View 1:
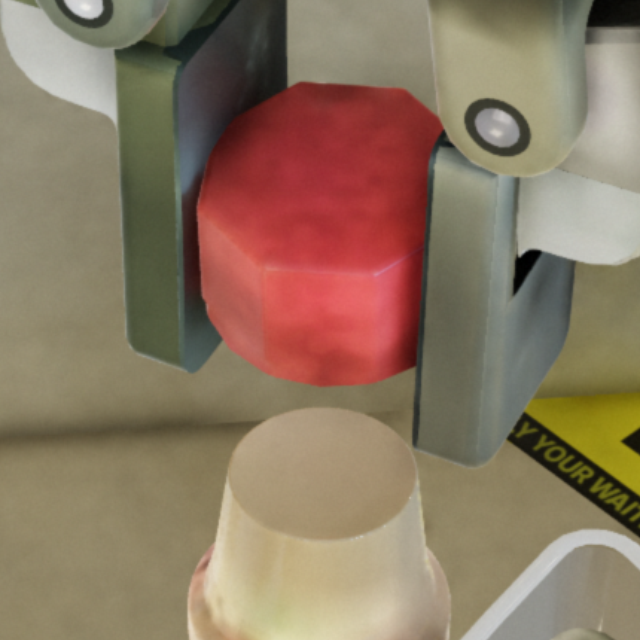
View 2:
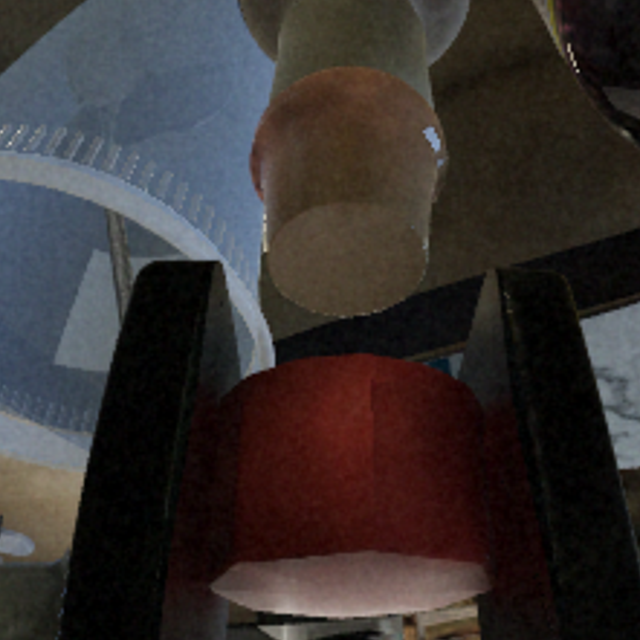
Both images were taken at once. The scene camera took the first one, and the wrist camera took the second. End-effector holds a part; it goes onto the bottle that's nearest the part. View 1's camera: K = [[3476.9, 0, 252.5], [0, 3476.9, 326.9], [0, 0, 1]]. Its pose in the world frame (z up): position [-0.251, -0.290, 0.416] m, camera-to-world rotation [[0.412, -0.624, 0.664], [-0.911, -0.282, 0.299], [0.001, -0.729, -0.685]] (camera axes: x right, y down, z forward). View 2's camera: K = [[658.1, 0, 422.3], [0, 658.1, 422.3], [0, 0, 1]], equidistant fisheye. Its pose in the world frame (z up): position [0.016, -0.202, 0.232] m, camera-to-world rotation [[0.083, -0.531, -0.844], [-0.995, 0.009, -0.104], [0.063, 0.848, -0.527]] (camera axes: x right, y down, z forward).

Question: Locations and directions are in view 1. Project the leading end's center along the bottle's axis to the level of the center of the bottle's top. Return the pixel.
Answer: [333, 461]
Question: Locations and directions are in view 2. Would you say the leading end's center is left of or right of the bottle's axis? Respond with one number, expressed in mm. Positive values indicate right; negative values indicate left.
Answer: 0
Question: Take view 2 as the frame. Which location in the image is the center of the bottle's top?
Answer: [346, 264]
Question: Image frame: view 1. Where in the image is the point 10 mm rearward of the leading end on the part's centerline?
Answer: [336, 209]
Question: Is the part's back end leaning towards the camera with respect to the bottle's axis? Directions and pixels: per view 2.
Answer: No
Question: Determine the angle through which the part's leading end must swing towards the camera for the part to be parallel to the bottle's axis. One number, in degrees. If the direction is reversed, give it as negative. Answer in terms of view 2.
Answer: -5
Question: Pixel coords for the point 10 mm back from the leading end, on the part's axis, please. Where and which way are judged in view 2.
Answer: [350, 537]
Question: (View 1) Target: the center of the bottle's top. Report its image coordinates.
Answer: [322, 472]
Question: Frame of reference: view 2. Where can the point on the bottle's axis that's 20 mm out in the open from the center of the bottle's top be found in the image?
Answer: [345, 414]
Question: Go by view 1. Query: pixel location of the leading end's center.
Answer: [337, 286]
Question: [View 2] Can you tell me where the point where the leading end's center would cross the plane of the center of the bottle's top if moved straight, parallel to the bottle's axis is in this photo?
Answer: [349, 252]
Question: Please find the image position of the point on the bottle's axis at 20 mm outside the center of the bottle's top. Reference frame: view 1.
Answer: [326, 319]
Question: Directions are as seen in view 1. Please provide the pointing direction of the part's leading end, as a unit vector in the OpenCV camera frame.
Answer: [0.03, 0.67, 0.74]
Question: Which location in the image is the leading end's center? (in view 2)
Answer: [348, 429]
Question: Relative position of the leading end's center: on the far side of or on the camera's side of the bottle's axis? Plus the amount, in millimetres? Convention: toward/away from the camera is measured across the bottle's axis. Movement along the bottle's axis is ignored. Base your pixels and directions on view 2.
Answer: 2 mm to the camera's side
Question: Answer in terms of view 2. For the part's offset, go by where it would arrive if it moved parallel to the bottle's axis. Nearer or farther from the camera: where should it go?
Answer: farther
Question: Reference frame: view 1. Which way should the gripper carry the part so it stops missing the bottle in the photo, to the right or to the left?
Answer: It should carry it to the left.
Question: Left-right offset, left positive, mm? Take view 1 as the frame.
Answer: -1 mm
